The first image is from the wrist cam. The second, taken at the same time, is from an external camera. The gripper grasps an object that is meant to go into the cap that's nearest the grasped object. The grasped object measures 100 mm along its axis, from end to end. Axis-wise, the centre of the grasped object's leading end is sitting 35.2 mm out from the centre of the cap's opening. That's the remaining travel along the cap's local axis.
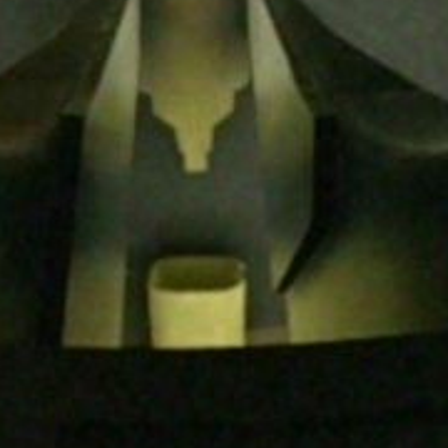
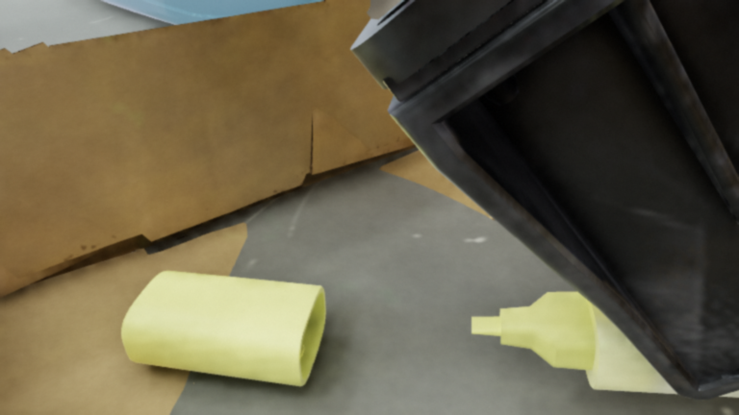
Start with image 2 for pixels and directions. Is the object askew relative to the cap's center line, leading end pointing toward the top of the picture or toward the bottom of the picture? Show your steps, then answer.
Leading end at [471, 325]
20 mm back along its center line: [570, 328]
If it were straight, that would be at [569, 336]
The difference has a component of 7.3 px toward the top of the picture
At about 4.96 px/mm, that's 7.3 / 4.96 = 1.5 mm
Its tail end leans asin(1.5 / 20) = 4° that way, so its leading end points toward the bottom of the picture
=> down
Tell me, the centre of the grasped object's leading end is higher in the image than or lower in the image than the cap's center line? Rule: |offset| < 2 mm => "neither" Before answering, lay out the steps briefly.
Leading end at [471, 325], cap at [313, 334]
Gap along the axis ≈ 35.2 mm
Pushed straight in, it lands at [310, 306]
Its miss has a component of 26.6 px toward the top of the picture
Scale that way ≈ 4.53 px/mm
Offset = 26.6 / 4.53 = 5.9 mm
=> higher
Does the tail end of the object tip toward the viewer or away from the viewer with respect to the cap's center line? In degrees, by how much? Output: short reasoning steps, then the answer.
If it were straight, the object would be seen about 93° from end-on
It's seen about 90° from end-on
Its tail end leans 93 - 90 = 3° toward the viewer, so its leading end points away from the viewer
=> toward, 3 degrees
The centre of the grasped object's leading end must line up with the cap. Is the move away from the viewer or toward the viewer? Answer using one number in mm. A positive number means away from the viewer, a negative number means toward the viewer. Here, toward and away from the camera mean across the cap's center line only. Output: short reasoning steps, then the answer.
Image 2: leading end at [471, 325], cap at [313, 334]
Image 1: leading end at [195, 169], cap at [196, 273]
Let g be the gap along the axis, d the offset away from image 2's camera, and s the offset downward in image 2
s ≈ -5.9 mm
In image 2 it looks 32.8 mm out along the axis: 0.98 g + 0.22 d + 0.01 s = 32.8
In image 1 it looks 0.5 mm across the axis (right is positive): -0.69 d + 0.72 s = 0.5
Solving: g = 35.1 mm, d = -6.9 mm
=> 6.9
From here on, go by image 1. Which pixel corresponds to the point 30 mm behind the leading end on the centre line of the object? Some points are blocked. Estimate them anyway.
[190, 45]
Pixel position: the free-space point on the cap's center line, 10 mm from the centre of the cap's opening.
[195, 240]
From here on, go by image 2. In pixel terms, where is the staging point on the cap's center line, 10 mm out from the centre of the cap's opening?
[356, 339]
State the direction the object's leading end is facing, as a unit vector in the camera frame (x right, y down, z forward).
[-0.98, 0.00, 0.19]
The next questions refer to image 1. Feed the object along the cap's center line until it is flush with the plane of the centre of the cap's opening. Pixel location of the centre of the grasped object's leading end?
[199, 295]
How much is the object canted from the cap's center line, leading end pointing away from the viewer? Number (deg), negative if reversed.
5
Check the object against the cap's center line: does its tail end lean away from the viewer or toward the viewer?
toward
